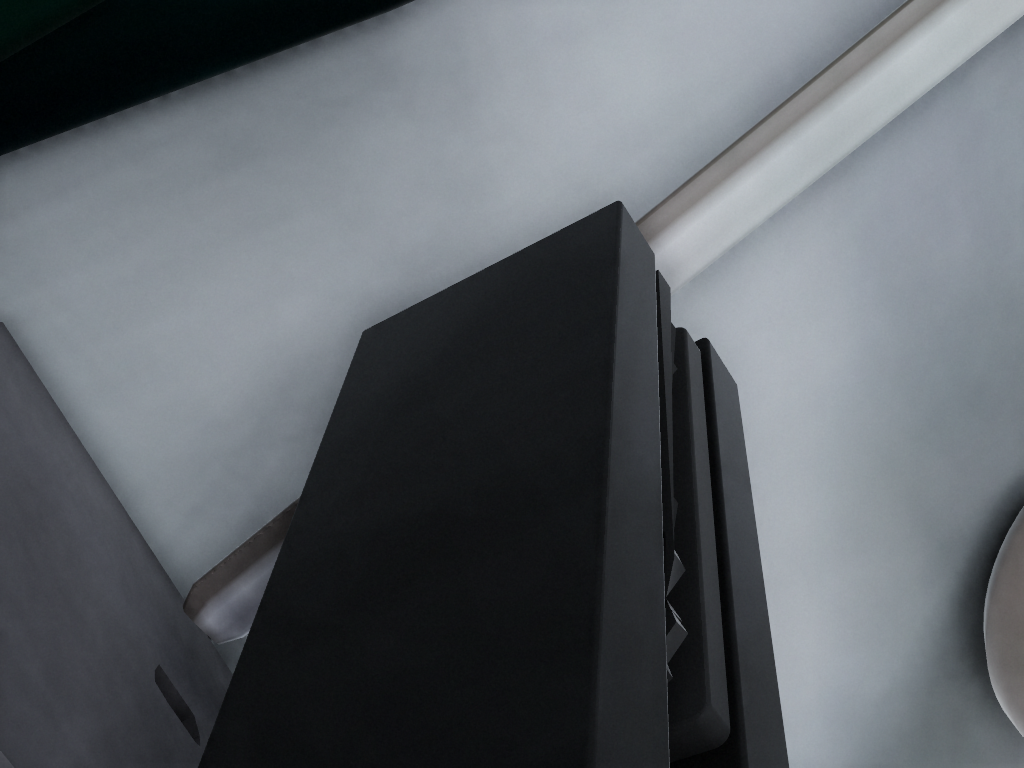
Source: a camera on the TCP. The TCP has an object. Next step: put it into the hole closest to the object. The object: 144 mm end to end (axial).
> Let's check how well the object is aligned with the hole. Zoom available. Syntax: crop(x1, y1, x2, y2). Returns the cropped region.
crop(0, 388, 380, 768)
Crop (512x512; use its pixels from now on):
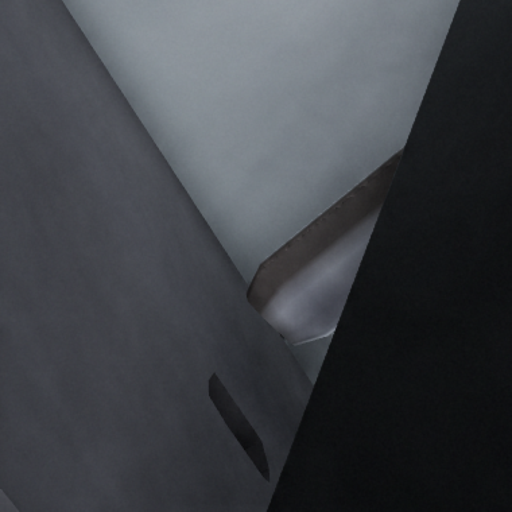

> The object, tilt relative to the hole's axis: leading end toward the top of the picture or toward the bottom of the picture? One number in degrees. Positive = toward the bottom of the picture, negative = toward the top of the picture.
13

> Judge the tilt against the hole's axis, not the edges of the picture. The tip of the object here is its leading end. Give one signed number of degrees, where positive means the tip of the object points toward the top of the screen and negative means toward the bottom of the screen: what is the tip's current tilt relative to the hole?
-13

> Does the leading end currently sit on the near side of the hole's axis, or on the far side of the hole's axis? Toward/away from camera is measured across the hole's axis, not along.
Near side

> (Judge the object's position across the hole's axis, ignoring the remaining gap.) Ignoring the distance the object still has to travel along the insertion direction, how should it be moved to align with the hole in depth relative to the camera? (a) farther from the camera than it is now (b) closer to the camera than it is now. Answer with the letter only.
a

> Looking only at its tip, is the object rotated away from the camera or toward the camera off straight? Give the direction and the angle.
Away from the camera, 2°

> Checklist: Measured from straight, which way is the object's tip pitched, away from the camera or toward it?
The tip is pitched 2° away from the camera.

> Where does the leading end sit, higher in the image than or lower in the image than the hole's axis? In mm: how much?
6.2 mm higher

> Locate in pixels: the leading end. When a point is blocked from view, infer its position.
(269, 314)

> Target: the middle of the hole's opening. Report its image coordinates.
(239, 425)

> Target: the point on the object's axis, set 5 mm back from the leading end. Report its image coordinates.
(324, 270)

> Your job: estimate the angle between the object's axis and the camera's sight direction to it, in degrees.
76

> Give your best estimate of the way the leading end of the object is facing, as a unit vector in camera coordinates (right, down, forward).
[-0.78, 0.63, -0.07]

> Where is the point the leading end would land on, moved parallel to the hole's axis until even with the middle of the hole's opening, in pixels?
(189, 354)
